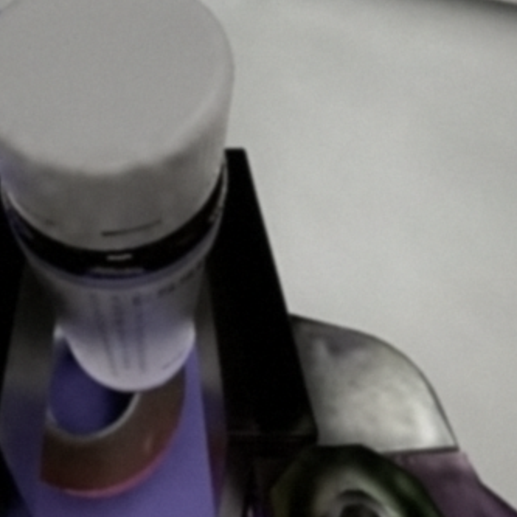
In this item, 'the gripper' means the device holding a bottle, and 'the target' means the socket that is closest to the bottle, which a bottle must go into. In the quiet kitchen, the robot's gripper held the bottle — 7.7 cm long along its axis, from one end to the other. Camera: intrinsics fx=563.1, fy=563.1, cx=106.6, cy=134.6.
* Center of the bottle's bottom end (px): (131, 328)
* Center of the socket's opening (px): (86, 375)
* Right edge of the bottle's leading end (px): (192, 327)
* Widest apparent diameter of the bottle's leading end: 125 px
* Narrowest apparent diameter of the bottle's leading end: 121 px
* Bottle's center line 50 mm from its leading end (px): (117, 209)
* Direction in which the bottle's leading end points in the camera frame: [0.07, 0.56, 0.82]
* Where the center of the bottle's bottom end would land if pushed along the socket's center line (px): (137, 377)
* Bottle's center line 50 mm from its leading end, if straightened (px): (117, 208)
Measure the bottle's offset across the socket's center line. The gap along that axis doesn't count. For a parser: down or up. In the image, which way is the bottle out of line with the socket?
down
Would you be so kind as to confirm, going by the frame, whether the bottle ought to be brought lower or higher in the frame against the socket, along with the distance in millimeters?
Higher, 0.7 mm
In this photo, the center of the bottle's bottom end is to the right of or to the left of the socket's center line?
Right
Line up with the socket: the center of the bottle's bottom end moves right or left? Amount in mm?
Left, 13.1 mm
